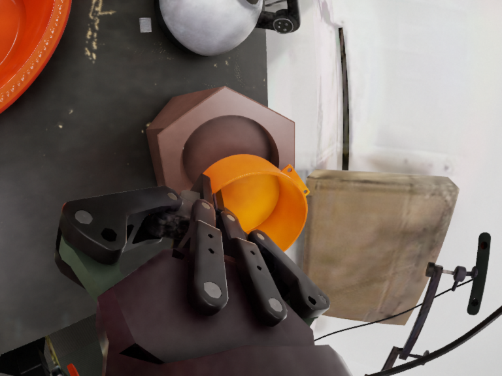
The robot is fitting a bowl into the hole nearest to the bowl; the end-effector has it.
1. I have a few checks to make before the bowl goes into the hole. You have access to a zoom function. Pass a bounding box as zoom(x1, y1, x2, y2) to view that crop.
zoom(170, 90, 390, 310)
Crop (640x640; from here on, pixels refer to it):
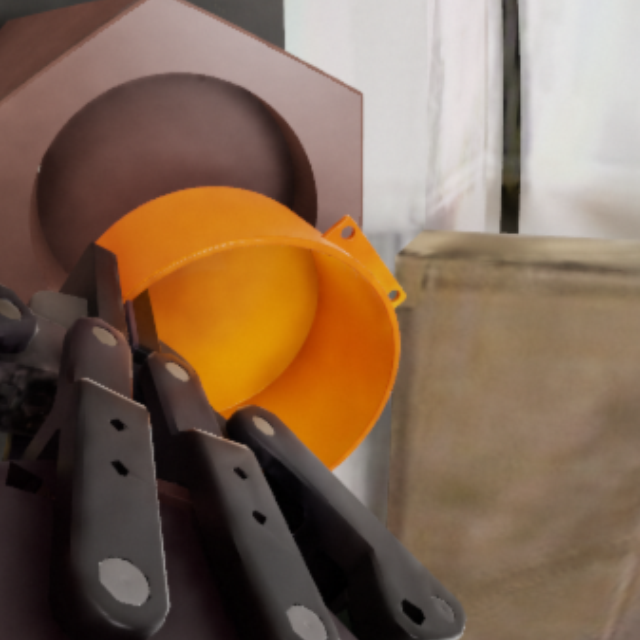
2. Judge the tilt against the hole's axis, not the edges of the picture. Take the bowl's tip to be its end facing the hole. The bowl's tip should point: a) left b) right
b
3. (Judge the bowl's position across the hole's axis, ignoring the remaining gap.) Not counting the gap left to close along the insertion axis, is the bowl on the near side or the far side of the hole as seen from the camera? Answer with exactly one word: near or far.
far
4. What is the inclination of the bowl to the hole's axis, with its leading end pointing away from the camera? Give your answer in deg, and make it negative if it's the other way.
-6.8
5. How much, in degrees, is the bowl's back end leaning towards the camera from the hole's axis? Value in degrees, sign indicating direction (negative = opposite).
-6.8
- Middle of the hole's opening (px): (176, 219)
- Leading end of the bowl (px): (197, 311)
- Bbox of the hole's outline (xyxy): [29, 73, 317, 349]
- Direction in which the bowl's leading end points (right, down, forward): [-0.31, -0.46, 0.83]
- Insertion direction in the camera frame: [-0.19, -0.39, 0.90]
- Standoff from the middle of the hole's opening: 13.6 mm
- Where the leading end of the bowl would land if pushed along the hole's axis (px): (191, 292)
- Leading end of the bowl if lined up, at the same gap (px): (181, 235)
